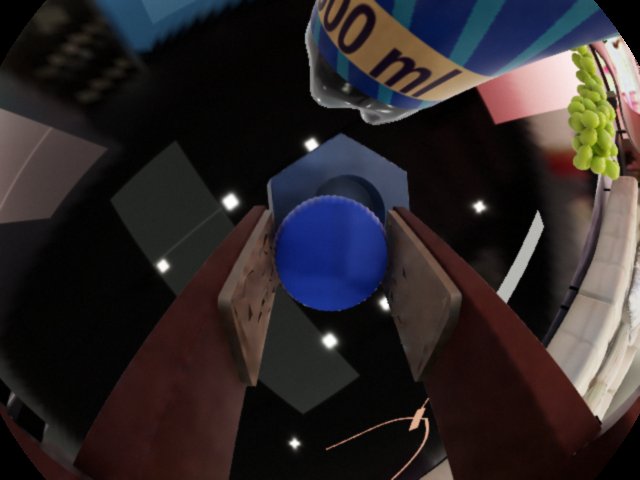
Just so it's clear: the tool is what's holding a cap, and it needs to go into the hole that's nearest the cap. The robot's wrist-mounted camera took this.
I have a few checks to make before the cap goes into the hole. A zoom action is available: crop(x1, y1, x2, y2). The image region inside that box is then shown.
crop(180, 150, 420, 390)
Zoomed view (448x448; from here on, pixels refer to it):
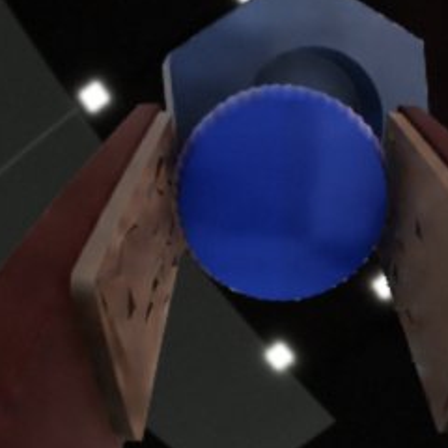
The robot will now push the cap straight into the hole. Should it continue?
Not yet. Tilt the cap's back end 7 degrees toward the top of the picture and 12 degrees further from the camera, pivoting on its leading end. Shift the cap 11.4 mm toward the top of the picture and 10.3 mm further from the camera. Then push it straight in.
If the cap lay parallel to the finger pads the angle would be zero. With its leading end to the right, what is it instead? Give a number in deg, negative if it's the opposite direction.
0
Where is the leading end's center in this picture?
[277, 178]
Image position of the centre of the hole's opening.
[315, 122]
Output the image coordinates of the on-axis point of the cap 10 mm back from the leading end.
[282, 194]
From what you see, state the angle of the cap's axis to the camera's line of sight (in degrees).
13
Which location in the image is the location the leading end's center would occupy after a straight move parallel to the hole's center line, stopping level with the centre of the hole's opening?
[253, 165]
